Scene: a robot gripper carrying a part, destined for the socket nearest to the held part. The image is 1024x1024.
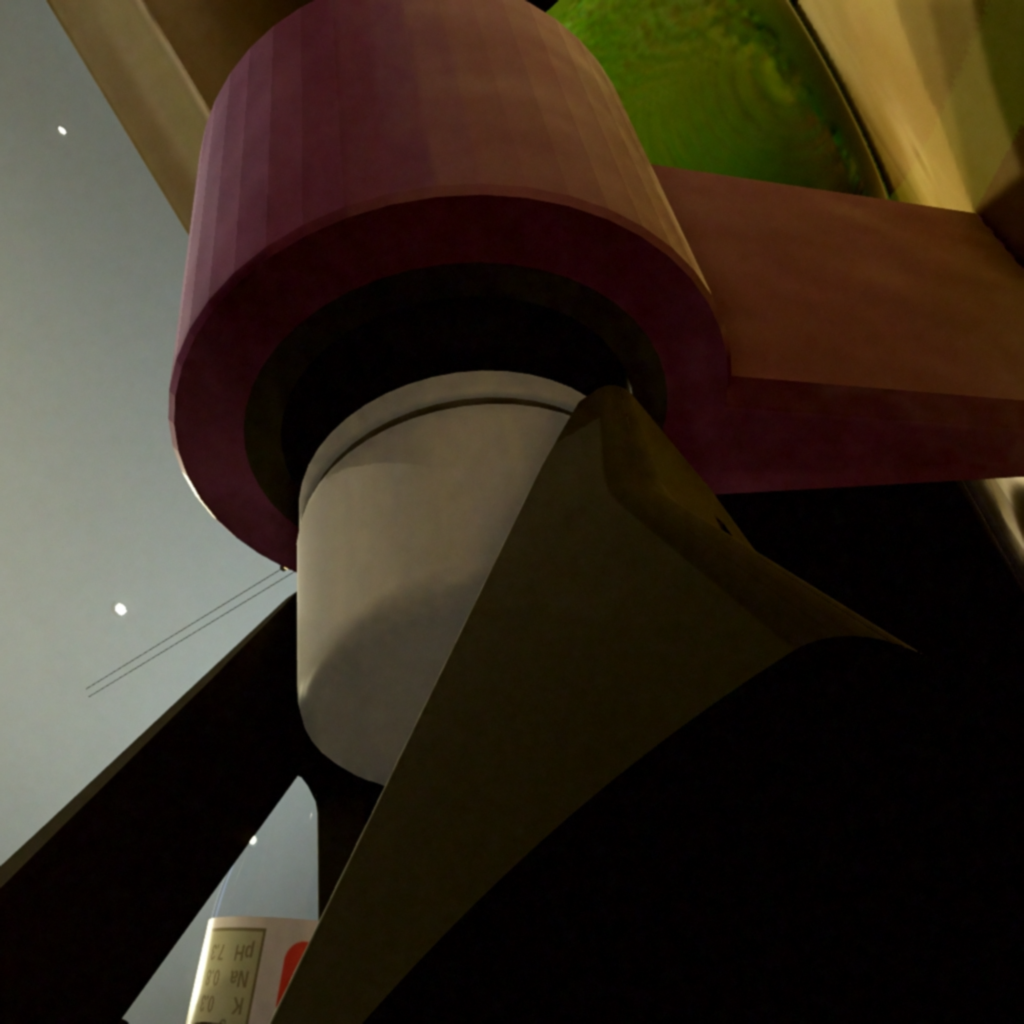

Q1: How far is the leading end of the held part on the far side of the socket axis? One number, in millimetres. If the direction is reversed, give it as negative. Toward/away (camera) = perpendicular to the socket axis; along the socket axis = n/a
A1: 4.5
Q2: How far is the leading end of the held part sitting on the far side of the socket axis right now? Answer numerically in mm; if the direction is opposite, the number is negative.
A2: 4.5
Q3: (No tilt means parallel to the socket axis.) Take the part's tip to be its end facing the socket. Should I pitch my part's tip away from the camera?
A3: No.
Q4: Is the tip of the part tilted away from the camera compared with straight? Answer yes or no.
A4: yes
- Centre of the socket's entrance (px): [461, 440]
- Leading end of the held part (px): [470, 502]
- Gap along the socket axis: 3.5 mm
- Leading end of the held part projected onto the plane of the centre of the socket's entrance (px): [465, 473]
